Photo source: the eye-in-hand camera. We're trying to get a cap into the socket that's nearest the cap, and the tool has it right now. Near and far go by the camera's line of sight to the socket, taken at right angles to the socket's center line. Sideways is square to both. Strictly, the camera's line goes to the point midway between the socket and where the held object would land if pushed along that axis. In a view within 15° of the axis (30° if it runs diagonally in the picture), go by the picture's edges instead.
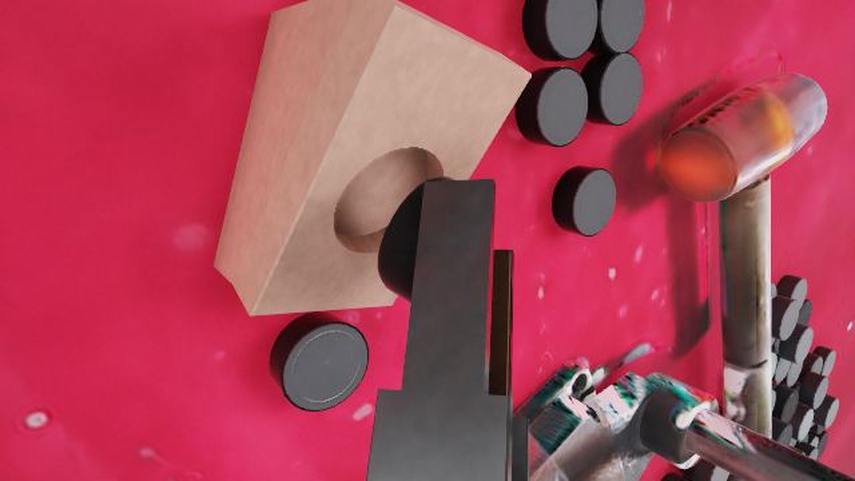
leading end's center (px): [417, 232]
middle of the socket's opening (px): [391, 203]
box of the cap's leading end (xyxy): [375, 174, 454, 286]
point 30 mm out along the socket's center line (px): [452, 271]
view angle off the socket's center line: 51°
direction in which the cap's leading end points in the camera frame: [-0.79, -0.45, 0.42]
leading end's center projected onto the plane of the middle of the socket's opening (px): [391, 202]
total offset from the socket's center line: 0.2 mm
